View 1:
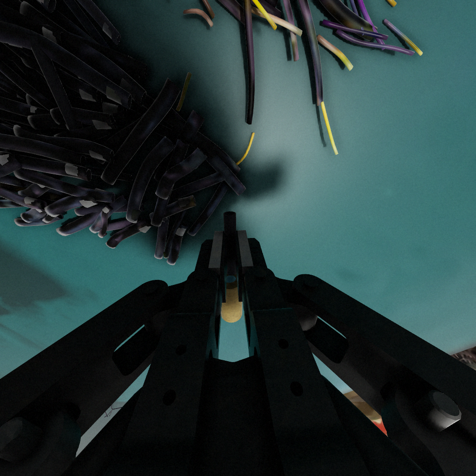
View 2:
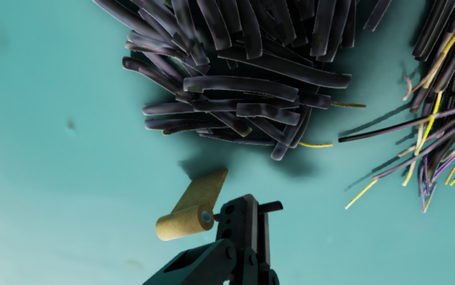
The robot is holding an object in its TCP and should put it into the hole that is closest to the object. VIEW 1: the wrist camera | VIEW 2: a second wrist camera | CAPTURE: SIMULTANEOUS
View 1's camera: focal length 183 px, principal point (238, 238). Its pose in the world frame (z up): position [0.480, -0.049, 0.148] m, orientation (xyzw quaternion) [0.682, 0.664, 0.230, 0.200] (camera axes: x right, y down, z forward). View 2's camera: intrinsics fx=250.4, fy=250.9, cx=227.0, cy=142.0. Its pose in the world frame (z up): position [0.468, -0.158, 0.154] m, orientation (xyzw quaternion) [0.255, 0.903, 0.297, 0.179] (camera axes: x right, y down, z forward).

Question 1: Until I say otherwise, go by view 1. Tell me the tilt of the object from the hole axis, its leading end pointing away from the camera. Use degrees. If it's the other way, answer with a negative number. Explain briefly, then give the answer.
If it were straight, the object would be seen about 44° from end-on
It's seen about 41° from end-on
Its back end leans 44 - 41 = 3° toward the camera, so its leading end points away from the camera
So: 3
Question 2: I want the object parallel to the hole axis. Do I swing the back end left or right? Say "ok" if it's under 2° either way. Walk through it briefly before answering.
Leading end at (231, 273)
30 mm back along its center line: (230, 239)
If it were straight, that would be at (230, 237)
The difference has a component of 0.3 px right
At about 1.68 px/mm, that's 0.3 / 1.68 = 0.2 mm
Its back end leans asin(0.2 / 30) = 0° that way
So: ok
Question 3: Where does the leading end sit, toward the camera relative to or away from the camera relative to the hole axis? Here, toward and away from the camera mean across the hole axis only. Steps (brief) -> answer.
View 1: leading end at (231, 273), hole at (229, 279)
View 2: leading end at (216, 218), hole at (206, 216)
Let g be the gap along the axis, d the offset away from view 1's camera, and s the offset to the right in view 1
s ≈ 1.6 mm
In view 1 it looks 4.0 mm out along the axis: 0.67 g + 0.74 d - 0.01 s = 4.0
In view 2 it looks 2.7 mm across the axis (down is positive): -0.75 d + 0.66 s = 2.7
Solving: g = 8.4 mm, d = -2.2 mm
So: toward
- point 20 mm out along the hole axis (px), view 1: (228, 258)
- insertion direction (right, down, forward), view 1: [0.01, 0.81, 0.58]
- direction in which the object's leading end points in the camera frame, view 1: [0.00, 0.78, 0.62]
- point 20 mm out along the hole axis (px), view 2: (229, 210)
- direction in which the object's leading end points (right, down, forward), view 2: [-0.80, 0.31, 0.51]
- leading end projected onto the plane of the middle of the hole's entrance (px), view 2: (206, 220)
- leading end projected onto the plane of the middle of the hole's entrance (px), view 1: (232, 281)
